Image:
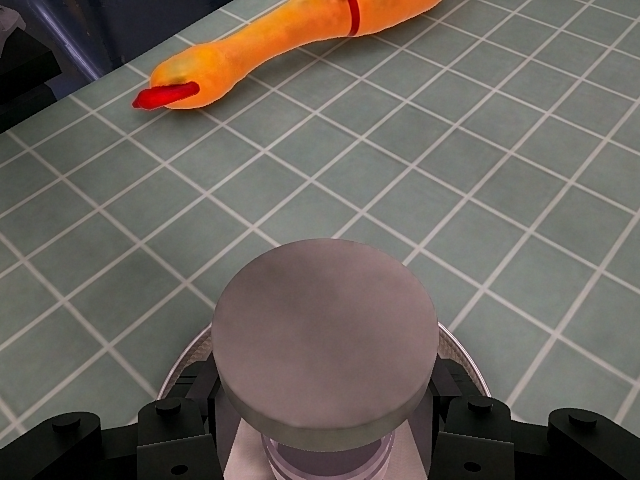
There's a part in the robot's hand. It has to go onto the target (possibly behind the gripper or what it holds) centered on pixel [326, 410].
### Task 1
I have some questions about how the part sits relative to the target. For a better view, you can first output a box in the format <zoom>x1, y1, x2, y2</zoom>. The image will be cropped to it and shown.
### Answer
<zoom>180, 130, 530, 480</zoom>
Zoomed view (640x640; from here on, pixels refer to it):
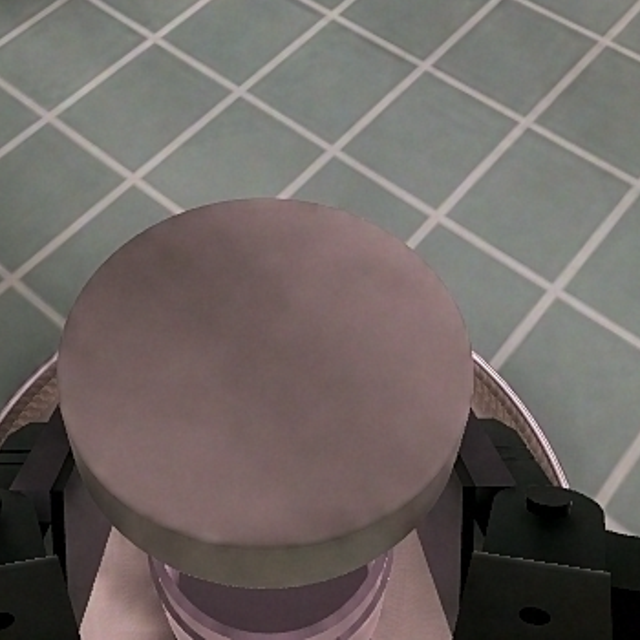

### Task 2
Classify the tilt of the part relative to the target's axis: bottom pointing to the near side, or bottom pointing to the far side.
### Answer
Near side

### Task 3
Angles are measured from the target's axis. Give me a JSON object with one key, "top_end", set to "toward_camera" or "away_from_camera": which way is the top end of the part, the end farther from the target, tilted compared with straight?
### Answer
{"top_end": "away_from_camera"}

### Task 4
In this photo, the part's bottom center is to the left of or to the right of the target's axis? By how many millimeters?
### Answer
0.2 mm right

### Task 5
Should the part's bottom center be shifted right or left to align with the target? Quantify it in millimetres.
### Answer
0.2 mm left

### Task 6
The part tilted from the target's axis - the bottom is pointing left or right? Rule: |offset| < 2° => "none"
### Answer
none

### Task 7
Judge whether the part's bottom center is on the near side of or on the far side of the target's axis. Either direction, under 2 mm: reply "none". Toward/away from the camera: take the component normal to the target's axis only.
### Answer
Near side

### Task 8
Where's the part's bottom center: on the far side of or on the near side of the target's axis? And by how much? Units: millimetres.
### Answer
4.4 mm to the near side

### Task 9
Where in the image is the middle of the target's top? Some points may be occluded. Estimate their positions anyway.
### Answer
[268, 513]

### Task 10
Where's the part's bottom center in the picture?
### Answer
[264, 394]

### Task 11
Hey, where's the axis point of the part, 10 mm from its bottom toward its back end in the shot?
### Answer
[264, 352]

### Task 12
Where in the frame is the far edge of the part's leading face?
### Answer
[257, 247]

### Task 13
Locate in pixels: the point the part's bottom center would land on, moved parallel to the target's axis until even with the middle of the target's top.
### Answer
[270, 537]
